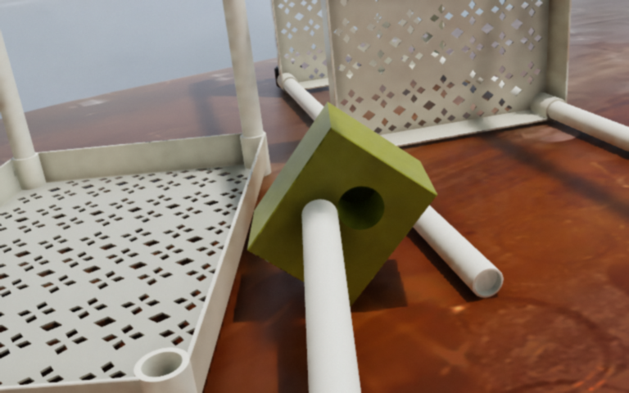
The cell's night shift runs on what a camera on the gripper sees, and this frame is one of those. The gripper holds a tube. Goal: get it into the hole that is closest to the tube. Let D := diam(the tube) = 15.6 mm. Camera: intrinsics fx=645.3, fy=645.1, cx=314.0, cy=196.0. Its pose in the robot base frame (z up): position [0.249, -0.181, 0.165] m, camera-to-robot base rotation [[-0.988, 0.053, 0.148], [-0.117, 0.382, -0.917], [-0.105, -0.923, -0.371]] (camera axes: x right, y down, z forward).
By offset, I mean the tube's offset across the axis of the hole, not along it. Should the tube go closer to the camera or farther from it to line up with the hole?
Farther
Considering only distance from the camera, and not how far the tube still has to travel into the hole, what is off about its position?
It is too close to the camera
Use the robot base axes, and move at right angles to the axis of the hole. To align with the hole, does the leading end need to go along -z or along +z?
-z
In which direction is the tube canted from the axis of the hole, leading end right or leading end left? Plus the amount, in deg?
0 deg
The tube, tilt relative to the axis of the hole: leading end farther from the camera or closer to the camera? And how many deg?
closer, 9 deg
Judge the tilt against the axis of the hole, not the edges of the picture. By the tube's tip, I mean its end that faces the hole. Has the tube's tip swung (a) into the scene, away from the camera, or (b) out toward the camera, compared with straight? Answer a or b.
b
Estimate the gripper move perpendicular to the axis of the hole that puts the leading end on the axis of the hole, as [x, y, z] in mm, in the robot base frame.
[-18.2, -2.4, -2.0]
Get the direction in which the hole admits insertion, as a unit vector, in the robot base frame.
[0.13, -0.99, 0.00]
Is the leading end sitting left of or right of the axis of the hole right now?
left
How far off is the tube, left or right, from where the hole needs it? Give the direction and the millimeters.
18.3 mm left
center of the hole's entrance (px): (360, 208)
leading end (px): (319, 214)
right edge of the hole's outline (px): (384, 205)
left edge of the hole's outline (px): (337, 211)
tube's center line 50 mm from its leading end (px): (325, 286)
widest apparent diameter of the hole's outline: 47 px
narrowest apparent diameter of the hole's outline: 43 px
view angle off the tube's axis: 32 deg
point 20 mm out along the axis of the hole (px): (364, 226)
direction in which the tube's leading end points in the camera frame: [-0.04, -0.50, 0.86]
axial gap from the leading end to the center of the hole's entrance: 6.7 mm
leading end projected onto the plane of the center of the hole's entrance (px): (319, 208)
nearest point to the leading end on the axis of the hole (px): (362, 214)
